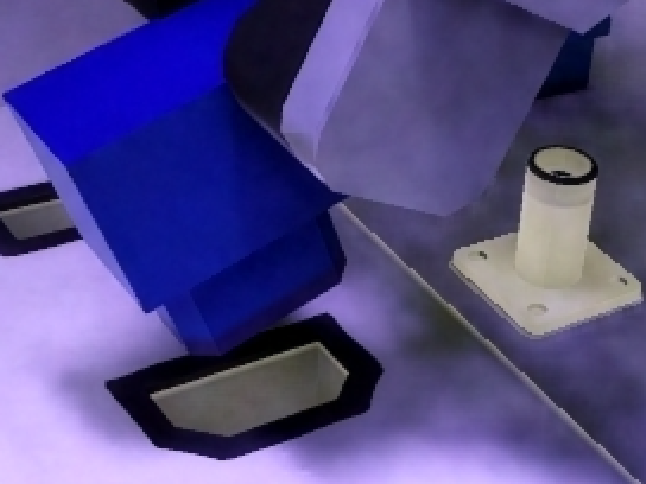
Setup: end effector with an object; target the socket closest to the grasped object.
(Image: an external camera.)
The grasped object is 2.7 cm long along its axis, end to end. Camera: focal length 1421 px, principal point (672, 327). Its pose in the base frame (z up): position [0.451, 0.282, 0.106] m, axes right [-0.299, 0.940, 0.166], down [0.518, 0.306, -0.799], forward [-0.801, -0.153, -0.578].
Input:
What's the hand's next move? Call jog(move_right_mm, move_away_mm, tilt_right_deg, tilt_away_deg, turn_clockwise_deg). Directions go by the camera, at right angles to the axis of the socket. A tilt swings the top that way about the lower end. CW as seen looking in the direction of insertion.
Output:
jog(-0.2, -0.1, 17, 9, 0)

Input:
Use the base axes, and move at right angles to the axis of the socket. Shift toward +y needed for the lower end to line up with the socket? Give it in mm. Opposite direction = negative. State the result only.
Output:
-0.1

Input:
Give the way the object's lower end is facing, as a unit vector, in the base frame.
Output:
[-0.28, 0.18, -0.94]

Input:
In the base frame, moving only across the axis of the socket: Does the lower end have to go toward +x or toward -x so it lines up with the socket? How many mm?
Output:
0.2 mm +x

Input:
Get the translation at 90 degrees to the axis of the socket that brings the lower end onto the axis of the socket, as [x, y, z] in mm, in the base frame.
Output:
[0.2, -0.1, 0.0]
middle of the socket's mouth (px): (258, 388)
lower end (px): (260, 296)
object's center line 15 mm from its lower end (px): (206, 176)
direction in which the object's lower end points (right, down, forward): [0.09, 0.66, 0.74]
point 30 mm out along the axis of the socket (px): (258, 113)
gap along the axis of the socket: 10.8 mm
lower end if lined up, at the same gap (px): (258, 297)
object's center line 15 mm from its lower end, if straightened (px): (260, 156)
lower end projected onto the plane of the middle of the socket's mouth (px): (261, 387)
